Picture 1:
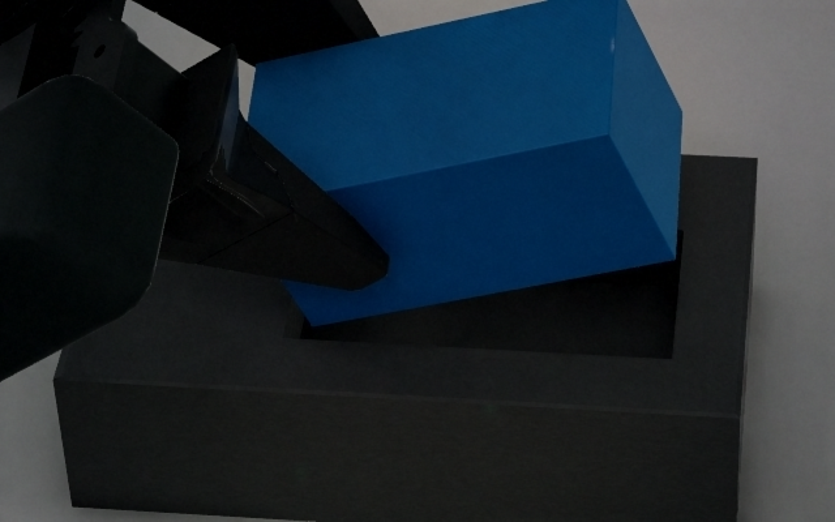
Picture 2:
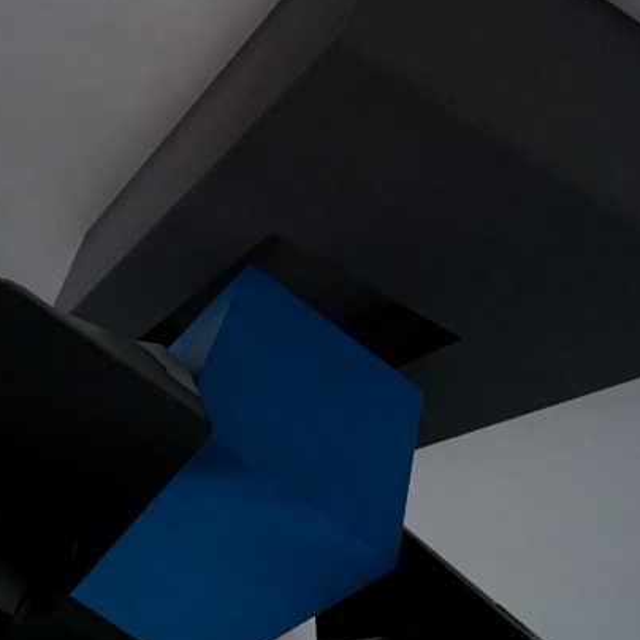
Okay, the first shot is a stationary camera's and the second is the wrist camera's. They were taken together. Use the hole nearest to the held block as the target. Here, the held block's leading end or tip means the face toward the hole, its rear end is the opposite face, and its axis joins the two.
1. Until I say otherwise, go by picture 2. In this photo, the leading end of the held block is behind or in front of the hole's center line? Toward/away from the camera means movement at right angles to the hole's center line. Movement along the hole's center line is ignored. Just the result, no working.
Behind

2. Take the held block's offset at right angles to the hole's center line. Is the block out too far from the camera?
Yes

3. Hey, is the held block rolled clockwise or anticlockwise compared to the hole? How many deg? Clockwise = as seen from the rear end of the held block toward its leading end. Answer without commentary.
0 degrees

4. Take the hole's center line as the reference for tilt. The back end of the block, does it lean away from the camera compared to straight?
No
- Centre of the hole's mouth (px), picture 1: (486, 283)
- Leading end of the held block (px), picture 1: (497, 220)
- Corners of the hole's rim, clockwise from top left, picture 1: (311, 211), (683, 230), (672, 359), (282, 338)
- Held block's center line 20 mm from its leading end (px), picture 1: (462, 159)
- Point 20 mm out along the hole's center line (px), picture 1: (483, 211)
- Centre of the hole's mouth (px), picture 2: (259, 352)
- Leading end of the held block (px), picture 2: (217, 434)
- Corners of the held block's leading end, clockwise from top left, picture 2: (250, 261), (424, 391), (192, 564), (53, 469)
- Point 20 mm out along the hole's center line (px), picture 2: (233, 437)
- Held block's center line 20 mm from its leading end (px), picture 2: (188, 508)
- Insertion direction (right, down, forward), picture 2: [0.30, -0.81, 0.50]
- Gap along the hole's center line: 2.0 cm
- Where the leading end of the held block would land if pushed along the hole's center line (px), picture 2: (243, 352)
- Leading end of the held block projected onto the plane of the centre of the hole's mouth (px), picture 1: (499, 291)

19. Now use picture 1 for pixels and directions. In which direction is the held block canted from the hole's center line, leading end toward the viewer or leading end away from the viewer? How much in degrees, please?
8 degrees away

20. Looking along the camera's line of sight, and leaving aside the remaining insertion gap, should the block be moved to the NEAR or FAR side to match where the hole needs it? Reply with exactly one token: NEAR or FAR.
FAR
